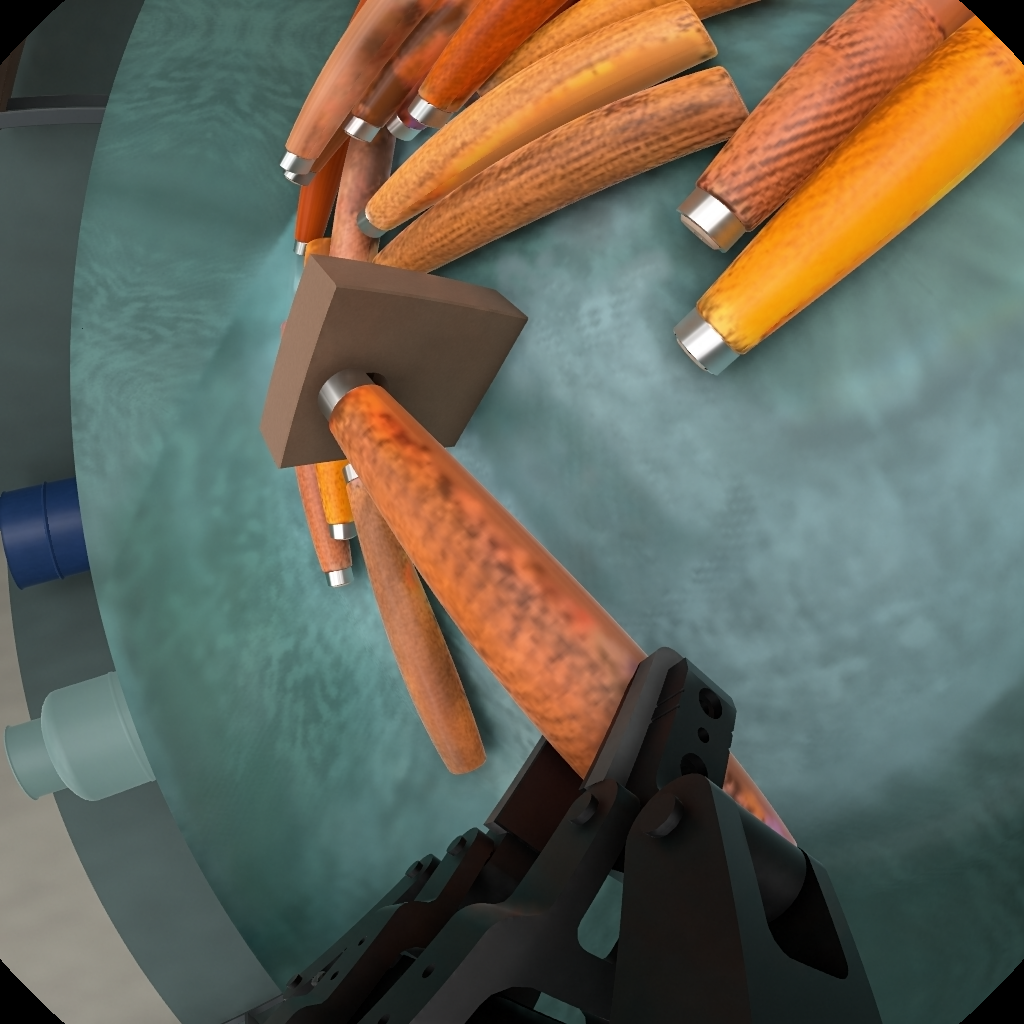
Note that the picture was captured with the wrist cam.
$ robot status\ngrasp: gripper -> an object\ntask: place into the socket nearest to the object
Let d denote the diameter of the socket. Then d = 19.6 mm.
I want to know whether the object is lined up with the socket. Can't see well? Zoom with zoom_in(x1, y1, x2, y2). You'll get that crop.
zoom_in(200, 330, 450, 580)
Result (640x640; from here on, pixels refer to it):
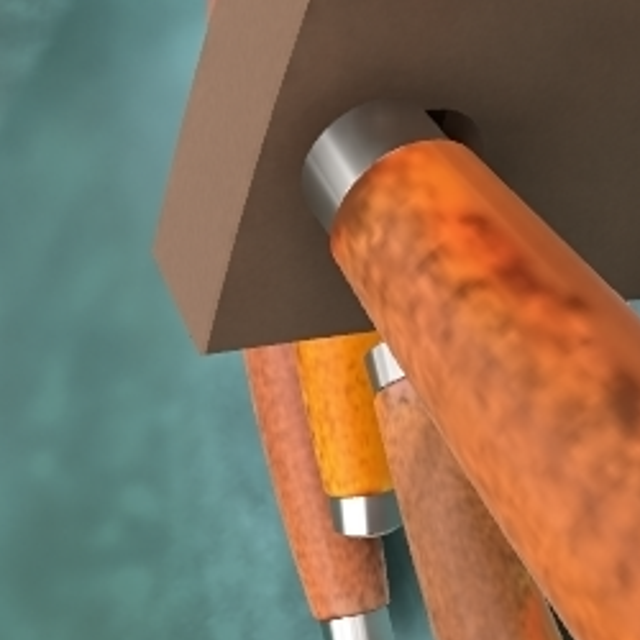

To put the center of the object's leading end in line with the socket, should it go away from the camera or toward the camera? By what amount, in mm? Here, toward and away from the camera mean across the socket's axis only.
away, 10.9 mm

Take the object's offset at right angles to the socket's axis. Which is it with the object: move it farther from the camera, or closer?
Move it farther from the camera, 10.9 mm.

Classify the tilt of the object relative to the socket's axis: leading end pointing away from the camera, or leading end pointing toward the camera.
toward

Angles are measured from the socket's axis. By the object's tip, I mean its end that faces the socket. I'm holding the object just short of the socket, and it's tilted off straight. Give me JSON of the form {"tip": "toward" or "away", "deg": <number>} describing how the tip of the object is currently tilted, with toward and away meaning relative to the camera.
{"tip": "toward", "deg": 3}

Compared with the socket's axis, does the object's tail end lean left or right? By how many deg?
right, 3°

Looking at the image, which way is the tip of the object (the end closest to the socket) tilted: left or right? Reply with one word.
left
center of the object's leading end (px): (361, 151)
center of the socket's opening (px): (415, 172)
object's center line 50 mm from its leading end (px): (602, 455)
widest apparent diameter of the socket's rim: 156 px
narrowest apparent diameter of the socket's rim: 101 px
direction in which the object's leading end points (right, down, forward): [-0.64, -0.72, 0.28]
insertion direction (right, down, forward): [-0.60, -0.73, 0.33]
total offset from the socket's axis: 11.6 mm
